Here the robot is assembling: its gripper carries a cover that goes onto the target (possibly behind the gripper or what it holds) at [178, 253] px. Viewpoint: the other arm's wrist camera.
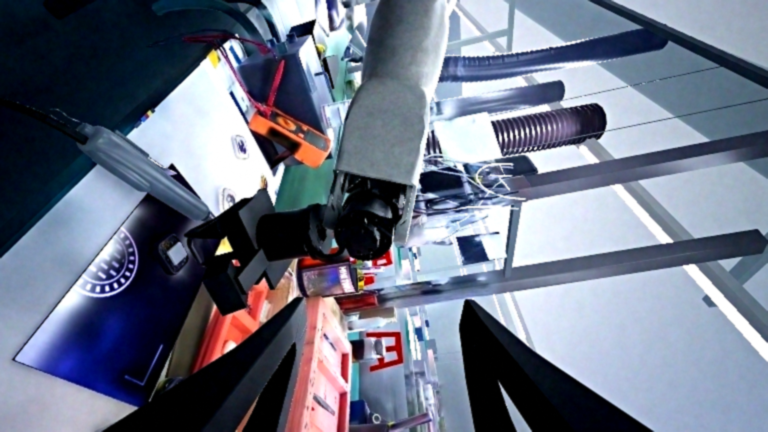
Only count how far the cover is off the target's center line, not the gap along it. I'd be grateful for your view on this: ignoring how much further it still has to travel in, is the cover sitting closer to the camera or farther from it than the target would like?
farther
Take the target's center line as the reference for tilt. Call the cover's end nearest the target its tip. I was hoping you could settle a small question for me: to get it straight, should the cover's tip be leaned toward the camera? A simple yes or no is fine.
No
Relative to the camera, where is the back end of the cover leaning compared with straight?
Away from the camera
